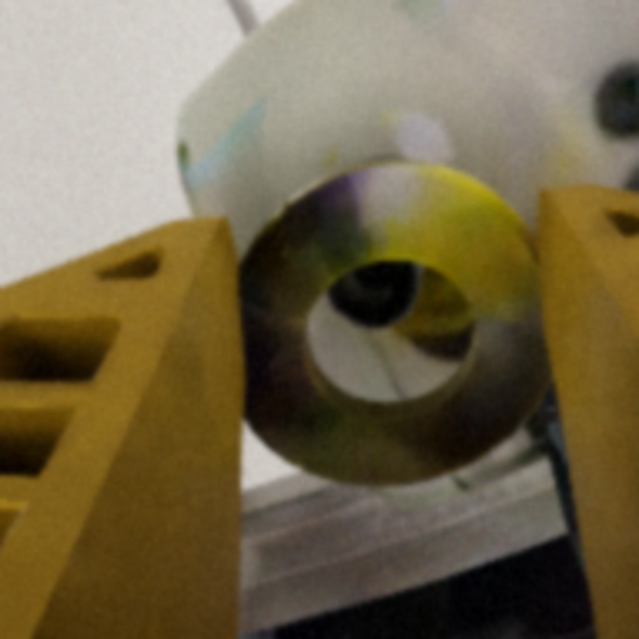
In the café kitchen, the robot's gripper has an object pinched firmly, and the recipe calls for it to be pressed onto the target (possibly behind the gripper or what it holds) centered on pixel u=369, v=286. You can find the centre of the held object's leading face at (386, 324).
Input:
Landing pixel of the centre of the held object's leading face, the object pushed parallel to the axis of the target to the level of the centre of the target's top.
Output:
(390, 306)
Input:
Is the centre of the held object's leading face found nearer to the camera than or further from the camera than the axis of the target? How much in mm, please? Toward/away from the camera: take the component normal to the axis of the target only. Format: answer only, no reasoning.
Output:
Further, 1.9 mm
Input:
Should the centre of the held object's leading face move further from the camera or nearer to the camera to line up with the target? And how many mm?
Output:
Nearer, 1.9 mm
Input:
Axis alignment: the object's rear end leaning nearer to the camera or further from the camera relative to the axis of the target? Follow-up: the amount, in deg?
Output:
Nearer, 4 degrees
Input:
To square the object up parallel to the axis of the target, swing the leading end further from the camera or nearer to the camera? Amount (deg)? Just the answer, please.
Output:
Nearer, 4 degrees
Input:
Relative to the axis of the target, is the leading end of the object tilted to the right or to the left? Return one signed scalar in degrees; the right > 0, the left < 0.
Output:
-4
